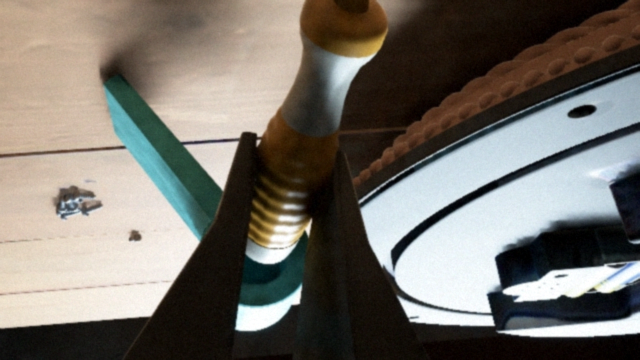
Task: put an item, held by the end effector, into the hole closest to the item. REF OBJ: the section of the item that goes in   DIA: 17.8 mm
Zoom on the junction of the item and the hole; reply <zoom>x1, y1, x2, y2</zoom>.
<zoom>120, 50, 390, 320</zoom>
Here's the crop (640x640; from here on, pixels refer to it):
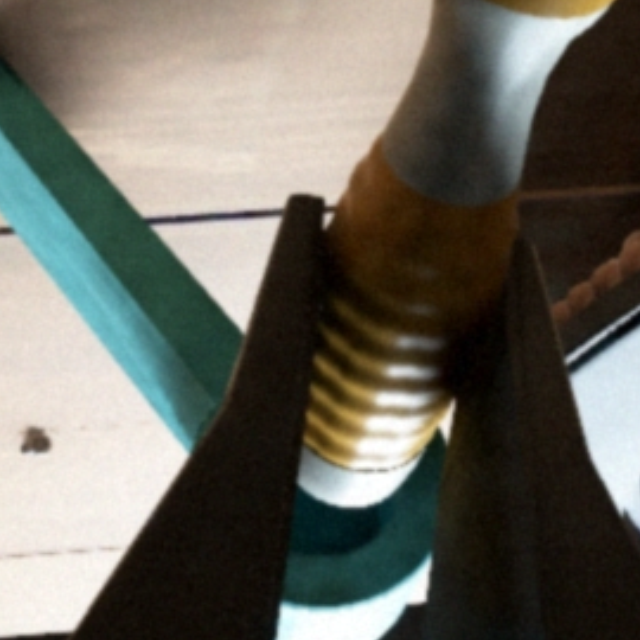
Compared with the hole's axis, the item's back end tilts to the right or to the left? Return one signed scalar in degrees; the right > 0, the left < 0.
3
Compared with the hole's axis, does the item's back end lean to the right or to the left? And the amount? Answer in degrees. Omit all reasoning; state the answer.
Right, 3°
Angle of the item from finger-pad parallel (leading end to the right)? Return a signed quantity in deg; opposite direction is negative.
1
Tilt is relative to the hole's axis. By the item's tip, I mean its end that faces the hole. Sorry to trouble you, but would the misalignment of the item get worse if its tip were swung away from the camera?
No
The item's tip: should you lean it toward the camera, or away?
away
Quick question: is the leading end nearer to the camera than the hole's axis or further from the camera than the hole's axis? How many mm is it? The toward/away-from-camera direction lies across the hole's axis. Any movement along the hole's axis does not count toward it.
Nearer, 1 mm
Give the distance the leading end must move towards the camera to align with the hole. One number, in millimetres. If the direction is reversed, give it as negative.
-1
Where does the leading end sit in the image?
(340, 466)
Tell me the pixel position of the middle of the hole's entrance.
(322, 477)
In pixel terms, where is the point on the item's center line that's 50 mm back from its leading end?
(457, 139)
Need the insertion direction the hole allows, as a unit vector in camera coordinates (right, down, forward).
[-0.16, 0.39, 0.91]
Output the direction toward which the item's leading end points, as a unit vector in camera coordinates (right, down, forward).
[-0.27, 0.65, 0.71]
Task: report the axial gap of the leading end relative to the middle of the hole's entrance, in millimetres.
10 mm
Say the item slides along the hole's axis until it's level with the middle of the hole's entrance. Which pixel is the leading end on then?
(333, 491)
